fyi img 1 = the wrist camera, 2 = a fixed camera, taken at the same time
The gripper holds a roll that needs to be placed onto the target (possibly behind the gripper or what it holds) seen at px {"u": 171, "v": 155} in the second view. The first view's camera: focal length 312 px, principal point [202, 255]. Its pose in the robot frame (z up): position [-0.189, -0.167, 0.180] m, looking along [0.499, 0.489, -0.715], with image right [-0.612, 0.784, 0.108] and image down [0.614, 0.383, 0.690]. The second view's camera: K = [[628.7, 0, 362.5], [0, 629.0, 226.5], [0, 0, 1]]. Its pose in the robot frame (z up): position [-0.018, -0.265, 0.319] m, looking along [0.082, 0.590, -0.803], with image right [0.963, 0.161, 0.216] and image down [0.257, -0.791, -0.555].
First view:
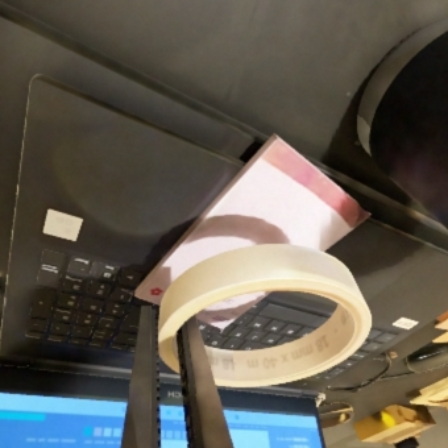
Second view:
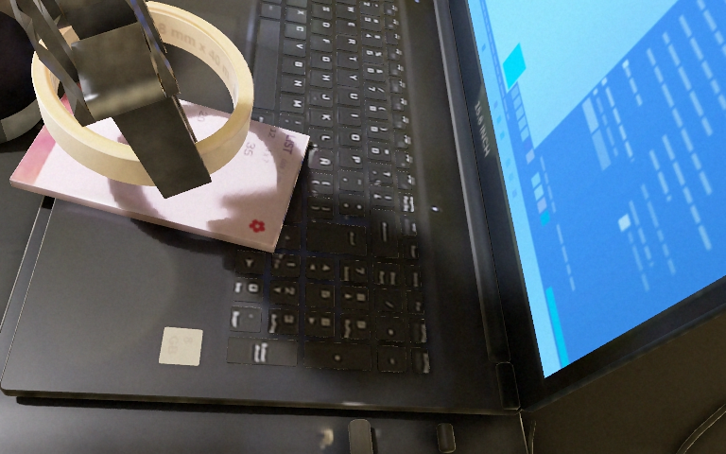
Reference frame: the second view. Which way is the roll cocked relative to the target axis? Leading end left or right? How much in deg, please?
Left, 1°
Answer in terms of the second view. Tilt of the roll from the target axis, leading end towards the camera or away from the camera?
Away
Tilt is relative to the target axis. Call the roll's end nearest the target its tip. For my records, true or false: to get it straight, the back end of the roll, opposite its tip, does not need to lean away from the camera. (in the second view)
False
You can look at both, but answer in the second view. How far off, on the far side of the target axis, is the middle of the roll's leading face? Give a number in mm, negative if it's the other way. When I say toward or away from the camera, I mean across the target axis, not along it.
-8.3
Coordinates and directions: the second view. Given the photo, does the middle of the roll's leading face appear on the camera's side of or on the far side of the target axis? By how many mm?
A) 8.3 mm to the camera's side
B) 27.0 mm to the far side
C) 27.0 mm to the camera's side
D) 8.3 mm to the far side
A
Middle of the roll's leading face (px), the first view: [254, 311]
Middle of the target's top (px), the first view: [243, 259]
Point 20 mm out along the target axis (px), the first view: [250, 282]
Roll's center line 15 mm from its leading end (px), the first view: [259, 337]
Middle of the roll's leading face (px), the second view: [149, 102]
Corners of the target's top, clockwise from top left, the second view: [78, 70], [310, 135], [276, 250], [5, 179]
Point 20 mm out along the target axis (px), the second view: [170, 130]
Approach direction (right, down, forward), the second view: [-0.22, 0.56, 0.80]
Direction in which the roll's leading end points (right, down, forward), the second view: [-0.26, 0.48, 0.84]
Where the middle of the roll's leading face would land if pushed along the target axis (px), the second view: [154, 167]
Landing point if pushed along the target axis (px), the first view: [236, 246]
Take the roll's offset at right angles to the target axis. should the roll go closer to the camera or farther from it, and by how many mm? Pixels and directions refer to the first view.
farther from the camera, 12.5 mm
